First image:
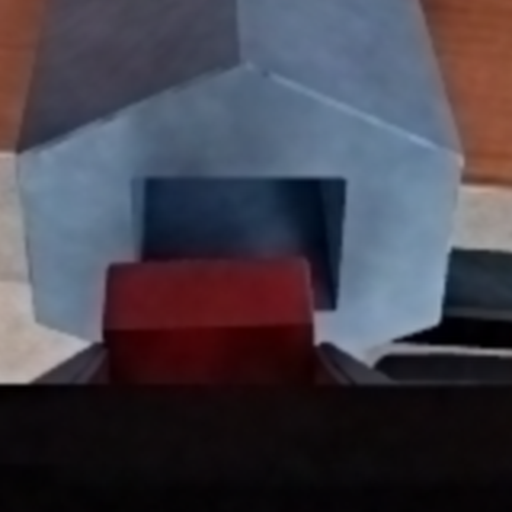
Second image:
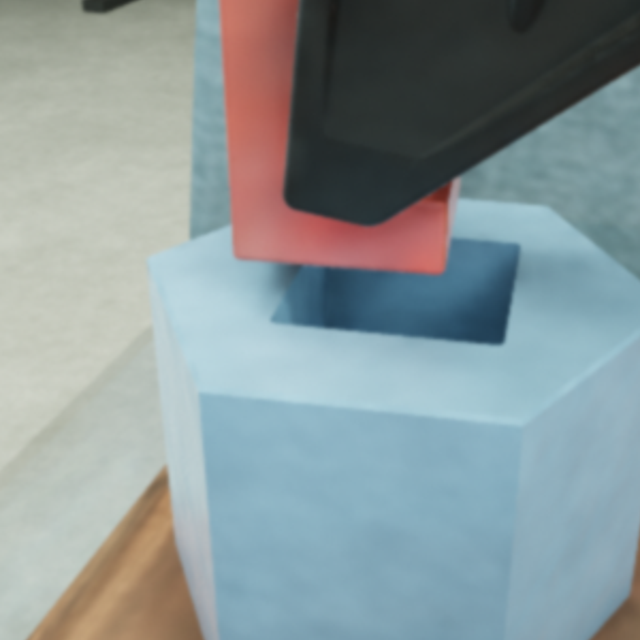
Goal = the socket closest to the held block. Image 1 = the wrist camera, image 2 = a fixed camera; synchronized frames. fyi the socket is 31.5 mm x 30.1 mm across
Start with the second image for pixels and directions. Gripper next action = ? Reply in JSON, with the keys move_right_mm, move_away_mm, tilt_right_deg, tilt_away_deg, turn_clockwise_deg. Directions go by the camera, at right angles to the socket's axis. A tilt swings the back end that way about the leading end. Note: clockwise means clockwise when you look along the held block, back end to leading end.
{"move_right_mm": 7.1, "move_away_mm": -5.3, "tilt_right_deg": 0, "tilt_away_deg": 0, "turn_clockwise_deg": 3}

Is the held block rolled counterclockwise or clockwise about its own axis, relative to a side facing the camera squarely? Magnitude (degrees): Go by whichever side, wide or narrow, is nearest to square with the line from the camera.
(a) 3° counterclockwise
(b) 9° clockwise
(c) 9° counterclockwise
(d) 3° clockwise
b
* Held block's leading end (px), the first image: [211, 318]
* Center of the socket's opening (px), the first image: [237, 247]
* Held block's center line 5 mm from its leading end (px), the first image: [212, 352]
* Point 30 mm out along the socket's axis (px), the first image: [245, 469]
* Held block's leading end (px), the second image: [355, 225]
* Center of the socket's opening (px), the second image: [405, 280]
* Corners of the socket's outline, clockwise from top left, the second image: [325, 226], [521, 243], [503, 346], [268, 322]
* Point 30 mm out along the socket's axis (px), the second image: [410, 65]
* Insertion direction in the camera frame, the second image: [-0.05, 0.88, 0.48]
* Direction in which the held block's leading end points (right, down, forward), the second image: [-0.05, 0.88, 0.48]
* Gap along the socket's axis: 6 mm
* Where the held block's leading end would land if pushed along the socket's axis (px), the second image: [355, 262]
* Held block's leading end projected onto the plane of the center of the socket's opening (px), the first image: [211, 281]

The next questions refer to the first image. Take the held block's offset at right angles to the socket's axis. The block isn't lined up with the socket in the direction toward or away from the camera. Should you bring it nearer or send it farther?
Nearer

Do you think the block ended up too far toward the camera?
No
